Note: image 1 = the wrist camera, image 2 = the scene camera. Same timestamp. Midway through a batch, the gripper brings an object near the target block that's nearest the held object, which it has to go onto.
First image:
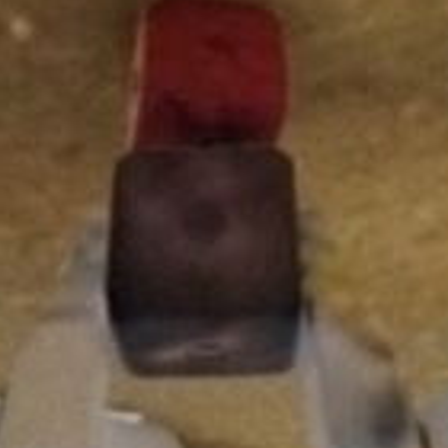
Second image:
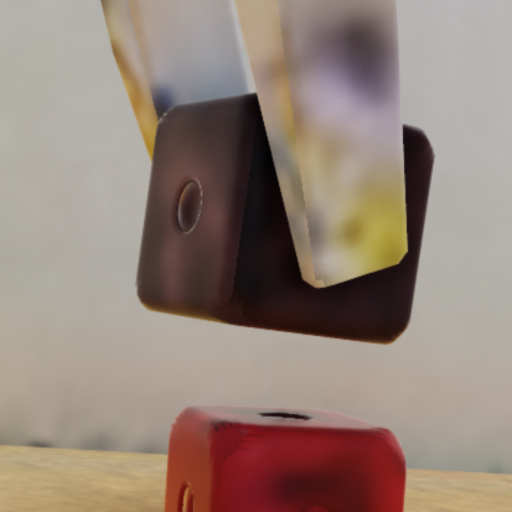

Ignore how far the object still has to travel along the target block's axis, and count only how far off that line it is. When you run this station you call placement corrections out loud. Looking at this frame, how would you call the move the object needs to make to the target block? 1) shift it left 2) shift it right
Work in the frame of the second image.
2

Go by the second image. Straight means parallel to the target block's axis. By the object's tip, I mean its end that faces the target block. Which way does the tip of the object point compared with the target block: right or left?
Left

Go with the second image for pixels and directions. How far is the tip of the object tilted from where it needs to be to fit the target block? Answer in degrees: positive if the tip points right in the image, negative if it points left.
-3.9°

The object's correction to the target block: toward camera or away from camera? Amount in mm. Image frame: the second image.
Away from camera, 2.8 mm.
